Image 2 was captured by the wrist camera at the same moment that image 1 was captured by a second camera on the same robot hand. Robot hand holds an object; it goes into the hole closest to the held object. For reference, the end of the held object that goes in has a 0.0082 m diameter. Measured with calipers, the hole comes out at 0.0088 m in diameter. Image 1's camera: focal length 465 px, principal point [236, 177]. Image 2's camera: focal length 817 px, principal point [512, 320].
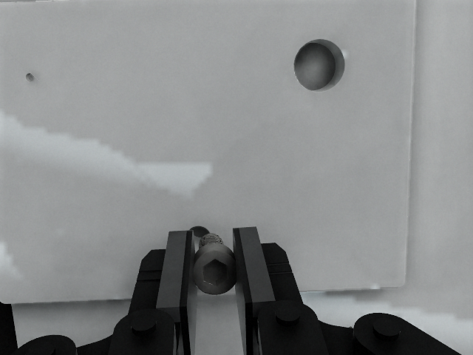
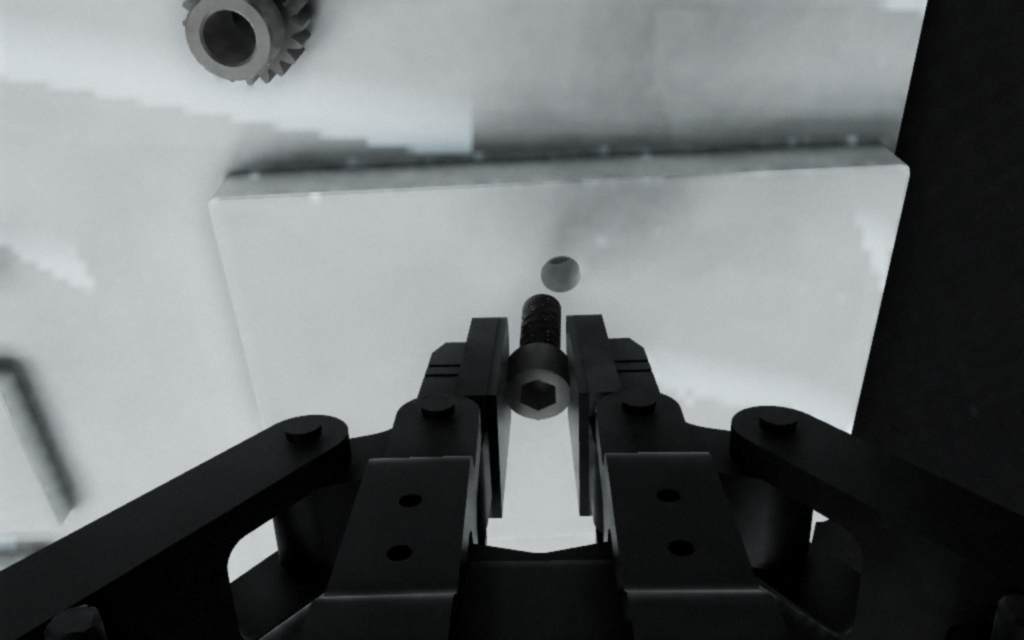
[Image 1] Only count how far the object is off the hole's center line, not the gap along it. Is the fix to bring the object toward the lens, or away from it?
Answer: Away from the lens, 3 mm.
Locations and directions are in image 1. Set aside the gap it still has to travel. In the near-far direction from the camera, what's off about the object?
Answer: It's too near the camera.
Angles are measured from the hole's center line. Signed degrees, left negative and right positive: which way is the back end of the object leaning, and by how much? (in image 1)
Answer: +4°
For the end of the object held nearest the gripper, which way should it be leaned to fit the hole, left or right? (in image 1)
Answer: left
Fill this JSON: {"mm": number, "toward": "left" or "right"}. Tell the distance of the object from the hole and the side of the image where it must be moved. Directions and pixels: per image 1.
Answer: {"mm": 5, "toward": "left"}
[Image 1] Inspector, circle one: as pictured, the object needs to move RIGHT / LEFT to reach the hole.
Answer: Left
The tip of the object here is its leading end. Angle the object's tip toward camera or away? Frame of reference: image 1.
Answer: toward
